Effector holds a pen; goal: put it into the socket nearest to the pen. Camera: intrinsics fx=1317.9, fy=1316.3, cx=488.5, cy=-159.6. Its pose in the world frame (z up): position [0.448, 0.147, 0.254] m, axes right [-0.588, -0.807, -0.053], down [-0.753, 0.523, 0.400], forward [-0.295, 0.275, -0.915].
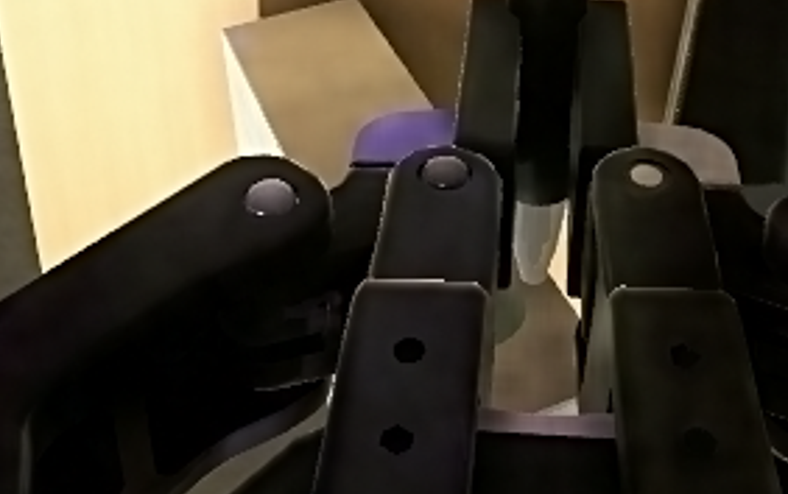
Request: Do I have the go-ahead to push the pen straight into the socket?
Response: Not yet. Swing the pen's rear end 4° left, pivoting on its leading end. Shift the pen 9 mm left and 3 mm to the far side. Then guide it straight in.

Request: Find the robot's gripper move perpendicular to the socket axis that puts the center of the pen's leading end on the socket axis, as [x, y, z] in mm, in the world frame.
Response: [5.2, 7.8, -2.2]

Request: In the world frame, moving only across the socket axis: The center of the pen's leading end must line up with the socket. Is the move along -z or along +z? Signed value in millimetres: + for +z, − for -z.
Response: -2
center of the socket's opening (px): (473, 310)
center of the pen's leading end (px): (533, 276)
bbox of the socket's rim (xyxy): [421, 273, 526, 349]
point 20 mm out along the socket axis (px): (467, 205)
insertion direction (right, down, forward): [0.04, 0.92, 0.40]
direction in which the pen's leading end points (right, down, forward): [-0.03, 0.92, 0.39]
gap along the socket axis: 9 mm
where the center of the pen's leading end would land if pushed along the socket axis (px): (534, 320)
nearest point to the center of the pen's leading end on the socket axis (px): (471, 266)
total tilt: 4°
